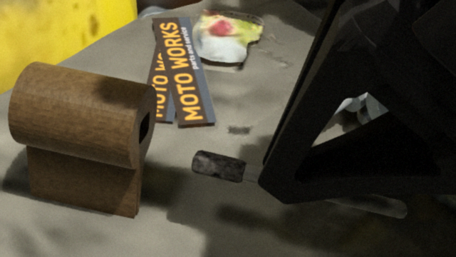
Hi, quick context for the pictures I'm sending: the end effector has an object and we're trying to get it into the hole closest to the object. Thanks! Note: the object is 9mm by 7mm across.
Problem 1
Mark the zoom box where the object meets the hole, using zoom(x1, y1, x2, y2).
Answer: zoom(100, 50, 280, 230)
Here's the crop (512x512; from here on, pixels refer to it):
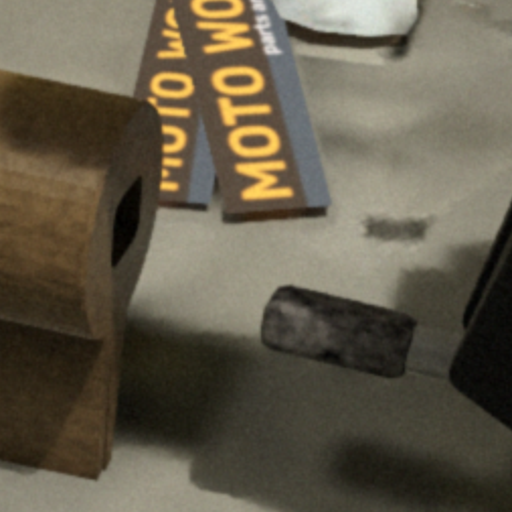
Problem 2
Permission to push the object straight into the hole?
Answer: No. Twist the object 9° counterclockwise, as seen from its tail end. Shift the object 8 mm up in the image and 3 mm away from the camera. Then push it straight in.
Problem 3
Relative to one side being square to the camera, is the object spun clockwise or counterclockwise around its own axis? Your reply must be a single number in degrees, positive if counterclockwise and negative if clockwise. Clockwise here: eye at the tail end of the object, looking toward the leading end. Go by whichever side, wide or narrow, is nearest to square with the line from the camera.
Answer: 24
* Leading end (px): [266, 313]
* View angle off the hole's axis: 76°
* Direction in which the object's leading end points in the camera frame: [-0.97, -0.22, 0.09]
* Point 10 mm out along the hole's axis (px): [197, 236]
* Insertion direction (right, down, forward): [-0.97, -0.21, 0.09]
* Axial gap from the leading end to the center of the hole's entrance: 22 mm
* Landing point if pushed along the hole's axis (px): [109, 278]
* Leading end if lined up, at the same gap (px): [282, 255]
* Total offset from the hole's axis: 8 mm
